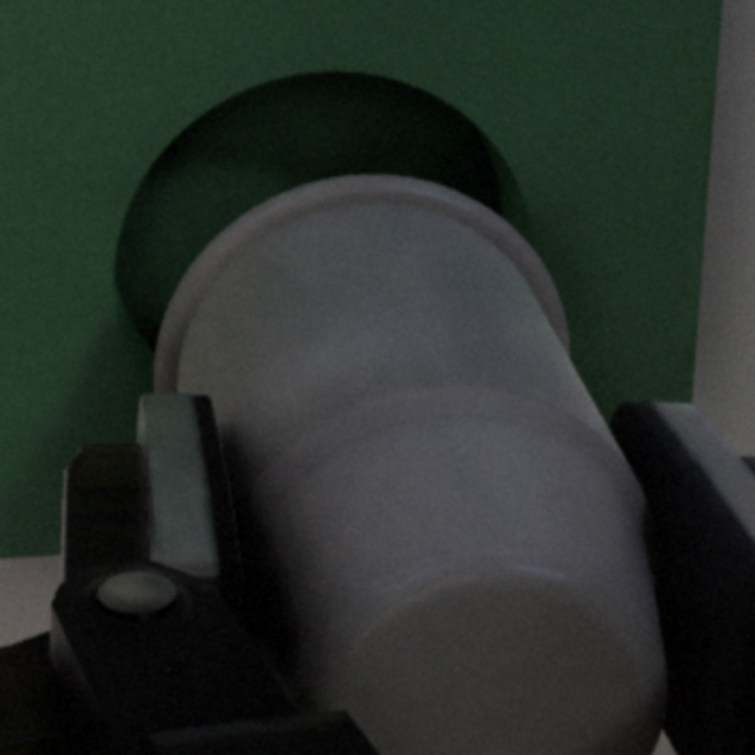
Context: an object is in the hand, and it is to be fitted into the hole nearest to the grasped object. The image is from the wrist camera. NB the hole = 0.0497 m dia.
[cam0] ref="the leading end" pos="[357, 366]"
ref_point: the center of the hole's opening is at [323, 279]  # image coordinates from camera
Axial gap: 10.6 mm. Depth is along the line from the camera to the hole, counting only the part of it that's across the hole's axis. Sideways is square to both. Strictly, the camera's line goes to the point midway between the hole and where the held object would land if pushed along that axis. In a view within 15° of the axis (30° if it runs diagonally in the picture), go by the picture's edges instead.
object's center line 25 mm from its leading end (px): [392, 461]
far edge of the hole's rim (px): [395, 453]
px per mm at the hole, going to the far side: 7.9
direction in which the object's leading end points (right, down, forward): [0.01, -0.39, 0.92]
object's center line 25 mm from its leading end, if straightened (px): [395, 459]
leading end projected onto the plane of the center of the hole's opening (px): [344, 333]

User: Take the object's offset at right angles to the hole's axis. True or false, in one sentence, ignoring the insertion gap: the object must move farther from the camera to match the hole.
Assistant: False, it must not move farther from the camera.

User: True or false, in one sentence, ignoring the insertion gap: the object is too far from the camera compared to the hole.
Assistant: True, it is too far from the camera.

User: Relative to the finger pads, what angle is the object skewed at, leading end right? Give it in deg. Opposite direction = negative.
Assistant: 0.0

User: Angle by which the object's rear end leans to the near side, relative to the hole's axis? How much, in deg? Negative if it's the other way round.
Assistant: -0.3
